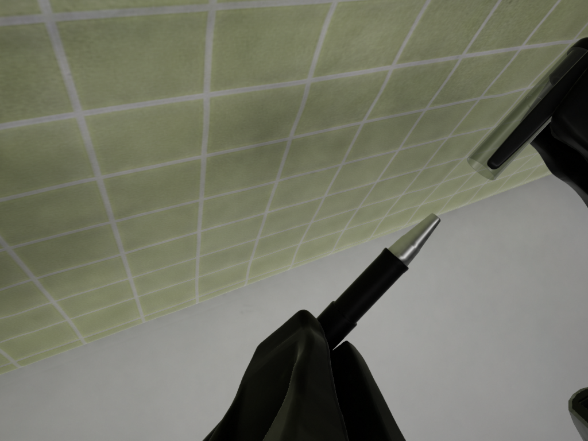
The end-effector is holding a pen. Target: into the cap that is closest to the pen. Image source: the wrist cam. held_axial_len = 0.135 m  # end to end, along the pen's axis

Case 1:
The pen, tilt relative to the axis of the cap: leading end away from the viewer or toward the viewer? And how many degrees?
0 degrees
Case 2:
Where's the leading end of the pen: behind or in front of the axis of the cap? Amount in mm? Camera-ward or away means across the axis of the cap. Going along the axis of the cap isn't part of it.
In front, 7.5 mm
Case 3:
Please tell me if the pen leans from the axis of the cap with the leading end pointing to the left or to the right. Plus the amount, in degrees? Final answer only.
0 degrees
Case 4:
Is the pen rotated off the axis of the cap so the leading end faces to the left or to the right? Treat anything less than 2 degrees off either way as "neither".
neither
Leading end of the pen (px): (436, 216)
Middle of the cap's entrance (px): (480, 169)
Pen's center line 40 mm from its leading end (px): (336, 321)
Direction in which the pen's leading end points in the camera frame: [0.67, -0.74, -0.11]
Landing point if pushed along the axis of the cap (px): (485, 163)
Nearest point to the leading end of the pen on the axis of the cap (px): (434, 218)
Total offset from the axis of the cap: 7.5 mm
